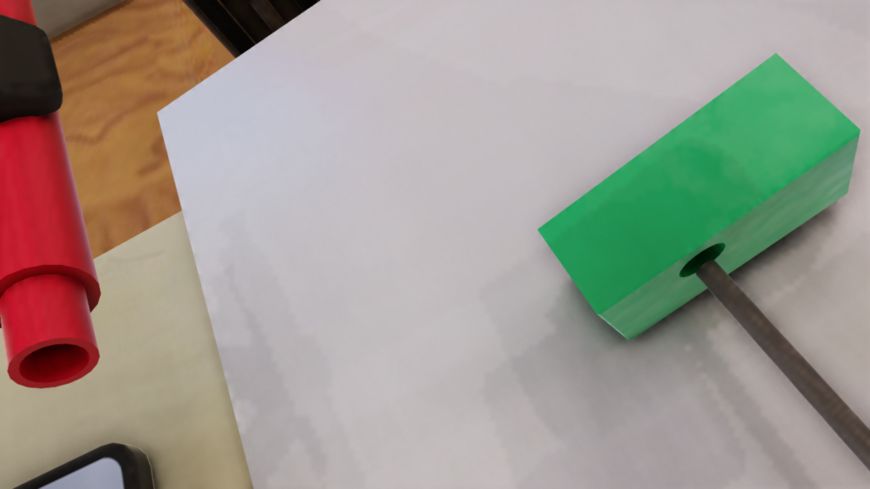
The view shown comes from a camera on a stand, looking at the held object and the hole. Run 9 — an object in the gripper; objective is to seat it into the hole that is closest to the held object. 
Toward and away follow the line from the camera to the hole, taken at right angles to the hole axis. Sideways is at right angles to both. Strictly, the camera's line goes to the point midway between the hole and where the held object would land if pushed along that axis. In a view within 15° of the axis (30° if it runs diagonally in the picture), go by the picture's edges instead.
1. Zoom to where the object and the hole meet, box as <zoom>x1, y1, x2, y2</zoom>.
<zoom>600, 220, 830, 450</zoom>
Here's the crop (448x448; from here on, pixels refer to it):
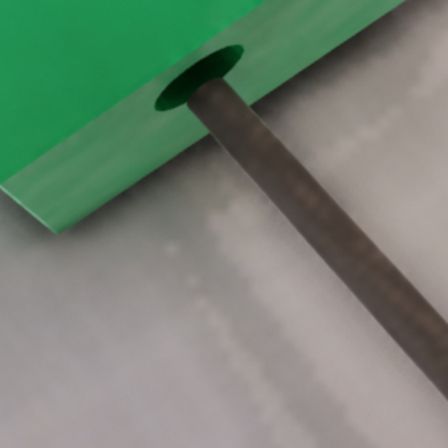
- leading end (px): (205, 93)
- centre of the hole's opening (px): (199, 78)
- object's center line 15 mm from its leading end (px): (310, 209)
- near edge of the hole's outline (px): (189, 67)
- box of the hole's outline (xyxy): [153, 44, 244, 111]
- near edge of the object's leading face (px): (200, 86)
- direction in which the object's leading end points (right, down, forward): [-0.42, -0.70, 0.58]
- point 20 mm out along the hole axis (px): (337, 245)

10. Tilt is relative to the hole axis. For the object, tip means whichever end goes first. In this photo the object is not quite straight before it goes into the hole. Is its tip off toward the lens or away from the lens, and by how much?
Away from the lens, 7°

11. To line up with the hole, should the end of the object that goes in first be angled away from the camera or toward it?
toward

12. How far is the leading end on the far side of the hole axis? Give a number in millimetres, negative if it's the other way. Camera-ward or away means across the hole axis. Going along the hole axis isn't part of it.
0.6

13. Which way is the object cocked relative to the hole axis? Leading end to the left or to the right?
left

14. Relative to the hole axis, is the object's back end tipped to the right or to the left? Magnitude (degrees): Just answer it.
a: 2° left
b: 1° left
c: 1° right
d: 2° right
d

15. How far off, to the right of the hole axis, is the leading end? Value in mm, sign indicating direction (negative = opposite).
-0.4

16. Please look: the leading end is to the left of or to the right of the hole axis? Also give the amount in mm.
left, 0.4 mm
